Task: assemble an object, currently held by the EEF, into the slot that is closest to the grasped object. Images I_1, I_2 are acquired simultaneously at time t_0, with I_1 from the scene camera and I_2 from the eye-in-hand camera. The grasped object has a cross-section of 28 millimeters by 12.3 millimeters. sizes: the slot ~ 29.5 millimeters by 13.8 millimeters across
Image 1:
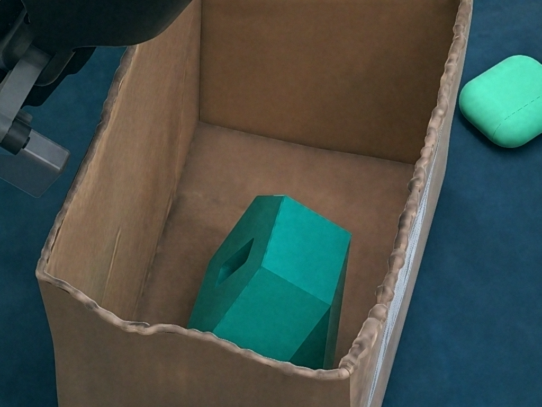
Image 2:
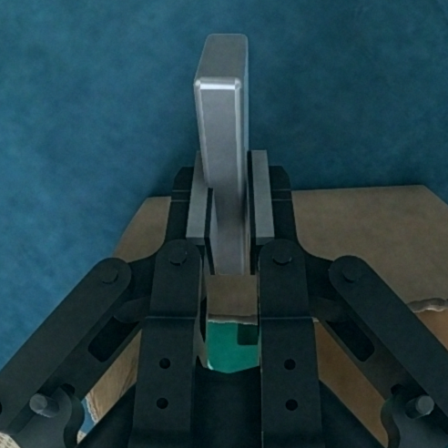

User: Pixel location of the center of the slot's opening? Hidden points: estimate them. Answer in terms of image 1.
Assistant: (234, 263)

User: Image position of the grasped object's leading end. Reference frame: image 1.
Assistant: (55, 176)

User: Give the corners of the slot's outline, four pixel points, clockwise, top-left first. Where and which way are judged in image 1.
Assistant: (221, 264), (254, 236), (246, 261), (213, 289)

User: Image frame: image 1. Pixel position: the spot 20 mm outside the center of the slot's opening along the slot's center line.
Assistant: (194, 240)

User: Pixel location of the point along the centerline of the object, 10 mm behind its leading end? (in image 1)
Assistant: (34, 164)

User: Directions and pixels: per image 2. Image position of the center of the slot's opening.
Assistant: (247, 323)

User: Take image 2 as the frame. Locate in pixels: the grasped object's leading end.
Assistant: (233, 249)

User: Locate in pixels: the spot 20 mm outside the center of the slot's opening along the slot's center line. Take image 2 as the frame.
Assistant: (247, 311)

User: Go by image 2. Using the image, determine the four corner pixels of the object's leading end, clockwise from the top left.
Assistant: (222, 223), (248, 224), (245, 277), (216, 275)

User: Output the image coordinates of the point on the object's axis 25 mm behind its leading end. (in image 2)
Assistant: (231, 214)

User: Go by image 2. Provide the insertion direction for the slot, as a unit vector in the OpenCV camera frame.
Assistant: [0.02, 0.66, 0.76]

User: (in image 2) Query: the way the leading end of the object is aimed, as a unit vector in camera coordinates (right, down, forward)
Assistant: [0.01, 0.66, 0.75]

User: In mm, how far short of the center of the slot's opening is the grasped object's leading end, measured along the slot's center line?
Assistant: 86.4 mm

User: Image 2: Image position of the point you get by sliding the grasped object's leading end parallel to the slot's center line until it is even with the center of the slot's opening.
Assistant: (239, 320)

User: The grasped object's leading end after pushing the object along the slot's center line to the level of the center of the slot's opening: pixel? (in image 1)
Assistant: (228, 274)

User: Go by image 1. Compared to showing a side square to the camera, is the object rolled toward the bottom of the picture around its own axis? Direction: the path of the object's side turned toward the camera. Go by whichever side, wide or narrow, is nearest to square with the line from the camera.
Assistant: no

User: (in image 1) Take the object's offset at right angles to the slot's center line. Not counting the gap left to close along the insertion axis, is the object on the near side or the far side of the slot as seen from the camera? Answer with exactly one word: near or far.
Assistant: near

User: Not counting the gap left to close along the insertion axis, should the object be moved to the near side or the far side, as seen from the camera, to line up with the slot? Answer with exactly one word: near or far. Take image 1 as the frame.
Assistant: far

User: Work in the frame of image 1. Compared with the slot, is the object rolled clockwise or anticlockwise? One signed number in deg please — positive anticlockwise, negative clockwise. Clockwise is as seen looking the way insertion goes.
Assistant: -3

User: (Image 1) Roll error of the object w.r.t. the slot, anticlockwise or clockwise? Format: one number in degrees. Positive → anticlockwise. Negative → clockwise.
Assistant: -3

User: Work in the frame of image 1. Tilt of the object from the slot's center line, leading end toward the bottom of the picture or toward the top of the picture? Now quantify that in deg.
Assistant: 0°

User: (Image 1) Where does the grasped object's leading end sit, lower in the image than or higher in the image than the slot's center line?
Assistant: lower

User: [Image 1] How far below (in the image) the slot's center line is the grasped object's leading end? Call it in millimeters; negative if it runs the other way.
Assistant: 5.4
